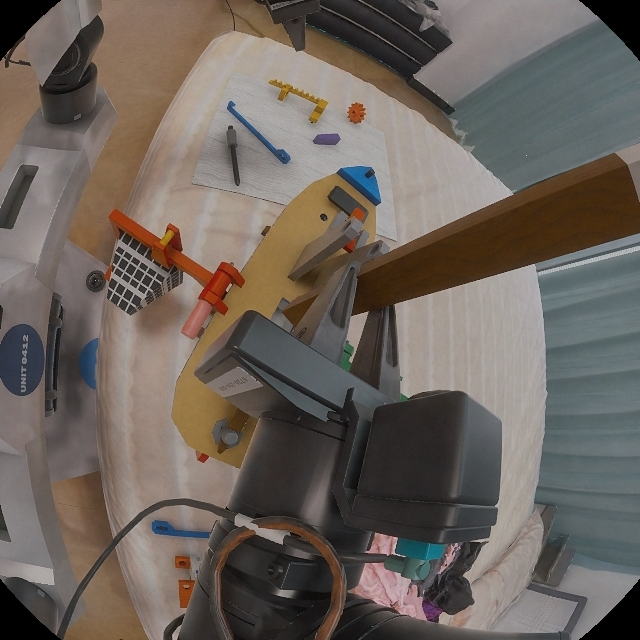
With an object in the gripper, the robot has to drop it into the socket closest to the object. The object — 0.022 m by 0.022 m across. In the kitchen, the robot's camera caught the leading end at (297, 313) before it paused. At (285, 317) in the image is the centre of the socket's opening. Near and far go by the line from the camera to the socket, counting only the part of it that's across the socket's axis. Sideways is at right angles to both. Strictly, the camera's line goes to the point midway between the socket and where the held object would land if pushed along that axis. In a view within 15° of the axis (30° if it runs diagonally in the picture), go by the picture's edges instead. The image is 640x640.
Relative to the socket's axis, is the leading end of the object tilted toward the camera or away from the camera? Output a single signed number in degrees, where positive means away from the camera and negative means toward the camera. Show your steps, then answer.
Leading end at (297, 313)
50 mm back along its center line: (327, 300)
If it were straight, that would be at (326, 301)
The difference has a component of 1.2 px away from the camera
At about 1.19 px/mm, that's 1.2 / 1.19 = 1.0 mm
Its back end leans asin(1.0 / 50) = 1° that way, so its leading end points toward the camera
=> -1
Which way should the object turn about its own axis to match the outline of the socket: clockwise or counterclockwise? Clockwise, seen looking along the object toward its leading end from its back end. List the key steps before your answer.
Across its leading end, its midline runs from (288, 304) to (305, 322)
Matched to the socket, that would run from (286, 306) to (306, 320)
So it's rolled about 16° clockwise
=> counterclockwise
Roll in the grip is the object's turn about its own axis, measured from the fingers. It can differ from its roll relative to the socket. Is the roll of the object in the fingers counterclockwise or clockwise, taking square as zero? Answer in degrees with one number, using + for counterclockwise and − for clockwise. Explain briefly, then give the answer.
Across its leading end, its midline runs from (288, 304) to (305, 322)
Square in the fingers, that would run from (287, 306) to (306, 320)
So it's rolled about 15° clockwise
=> -15
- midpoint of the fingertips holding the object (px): (367, 279)
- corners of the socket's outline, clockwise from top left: (282, 297), (302, 310), (288, 338), (267, 325)
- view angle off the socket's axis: 24 deg
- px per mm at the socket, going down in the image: 1.1
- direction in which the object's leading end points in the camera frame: [-0.50, 0.16, 0.85]
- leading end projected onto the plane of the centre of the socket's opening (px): (285, 318)
